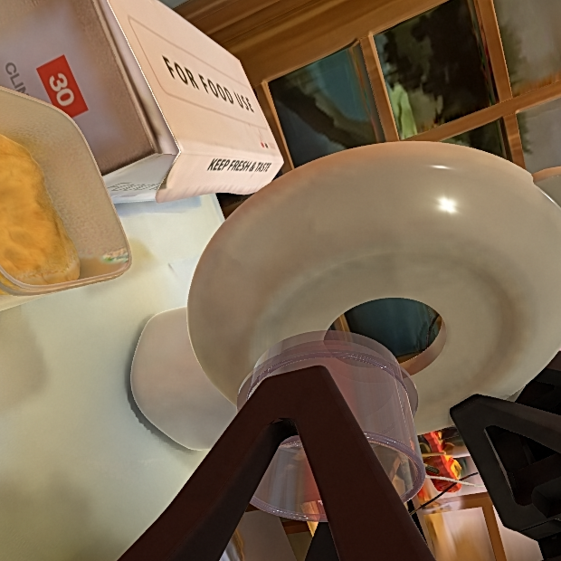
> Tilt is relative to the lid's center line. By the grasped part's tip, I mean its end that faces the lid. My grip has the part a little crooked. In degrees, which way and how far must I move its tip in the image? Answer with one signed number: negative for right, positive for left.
2°
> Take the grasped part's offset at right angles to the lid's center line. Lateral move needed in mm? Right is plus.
19 mm
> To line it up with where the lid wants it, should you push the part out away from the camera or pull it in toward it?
Push out
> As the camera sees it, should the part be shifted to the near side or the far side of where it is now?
the far side
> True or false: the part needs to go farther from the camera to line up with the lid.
True
